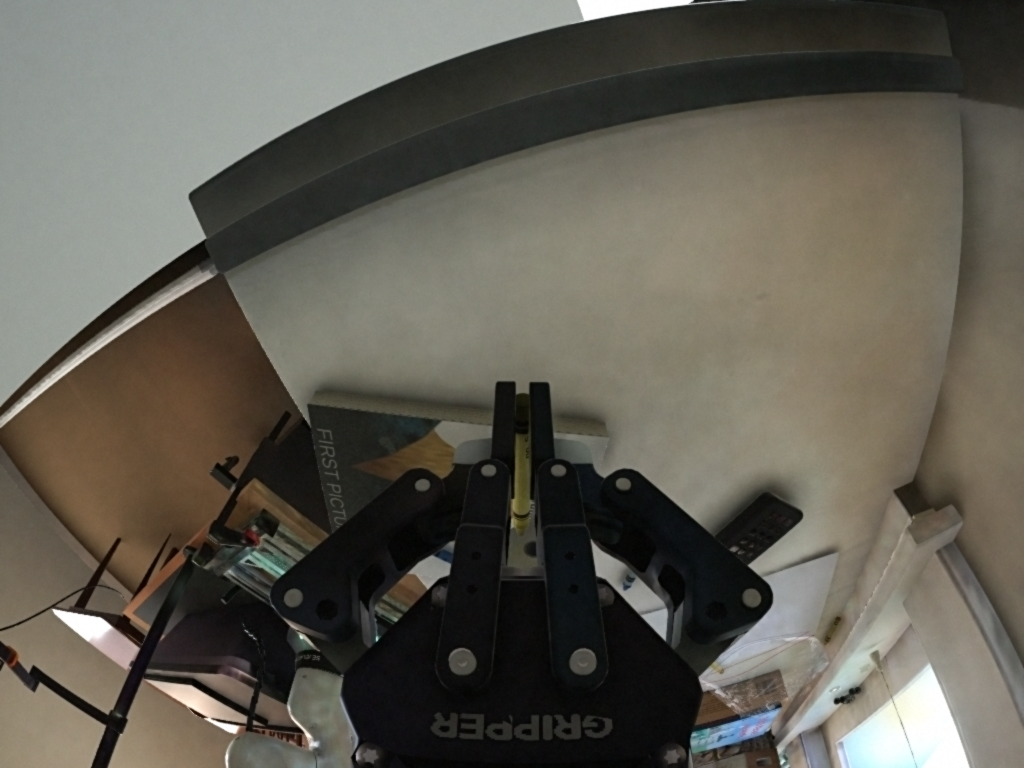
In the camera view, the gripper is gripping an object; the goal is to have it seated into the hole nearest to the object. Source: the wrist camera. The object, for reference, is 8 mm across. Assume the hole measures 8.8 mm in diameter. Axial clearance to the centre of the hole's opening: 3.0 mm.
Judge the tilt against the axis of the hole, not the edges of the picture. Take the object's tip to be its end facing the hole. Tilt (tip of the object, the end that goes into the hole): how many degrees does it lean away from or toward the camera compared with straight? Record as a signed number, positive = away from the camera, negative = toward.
7°
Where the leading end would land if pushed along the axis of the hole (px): (520, 538)
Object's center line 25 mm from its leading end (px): (521, 506)
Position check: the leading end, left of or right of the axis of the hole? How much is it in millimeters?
7 mm left
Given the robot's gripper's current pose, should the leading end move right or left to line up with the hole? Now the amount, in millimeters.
7 mm right
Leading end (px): (520, 534)
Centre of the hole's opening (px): (534, 549)
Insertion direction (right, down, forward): [0.00, 0.85, 0.53]
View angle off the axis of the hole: 37°
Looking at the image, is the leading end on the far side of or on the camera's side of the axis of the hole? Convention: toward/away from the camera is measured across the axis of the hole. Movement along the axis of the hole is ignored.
Far side
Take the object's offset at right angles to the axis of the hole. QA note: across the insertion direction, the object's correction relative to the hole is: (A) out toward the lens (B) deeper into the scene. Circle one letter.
A
